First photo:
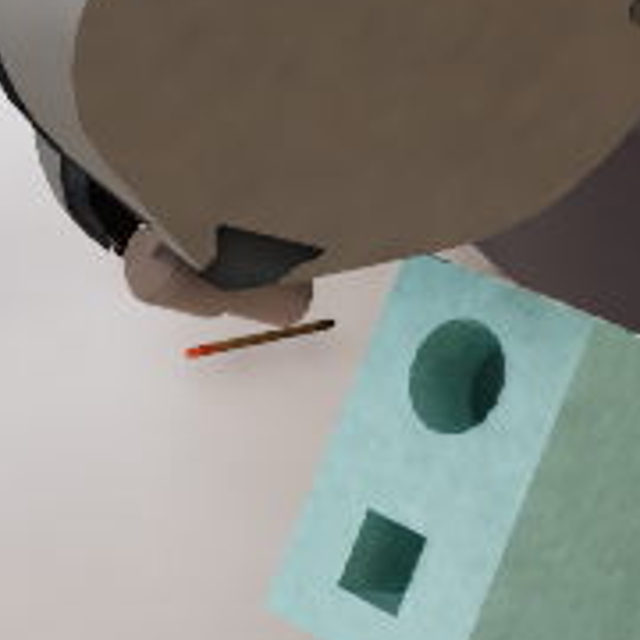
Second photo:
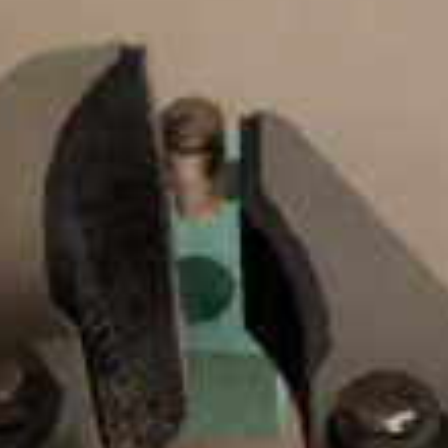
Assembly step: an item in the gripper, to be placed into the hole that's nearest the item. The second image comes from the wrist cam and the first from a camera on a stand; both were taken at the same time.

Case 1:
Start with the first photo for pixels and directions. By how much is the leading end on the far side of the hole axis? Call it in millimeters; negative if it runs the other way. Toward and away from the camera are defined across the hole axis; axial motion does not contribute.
+2.3
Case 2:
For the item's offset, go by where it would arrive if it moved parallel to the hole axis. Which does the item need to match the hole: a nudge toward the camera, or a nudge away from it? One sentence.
It needs a nudge toward the camera.
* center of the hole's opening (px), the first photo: (456, 376)
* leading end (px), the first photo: (293, 295)
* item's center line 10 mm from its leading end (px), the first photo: (207, 272)
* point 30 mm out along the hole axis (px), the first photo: (231, 310)
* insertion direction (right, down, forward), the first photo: [0.49, 0.25, 0.83]
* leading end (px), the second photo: (199, 207)
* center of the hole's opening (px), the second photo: (193, 289)
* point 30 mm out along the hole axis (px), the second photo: (174, 143)
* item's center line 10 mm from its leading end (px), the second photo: (194, 151)
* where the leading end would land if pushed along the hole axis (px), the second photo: (210, 306)
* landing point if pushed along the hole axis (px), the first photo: (446, 343)
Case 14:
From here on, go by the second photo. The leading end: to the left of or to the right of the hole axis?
right
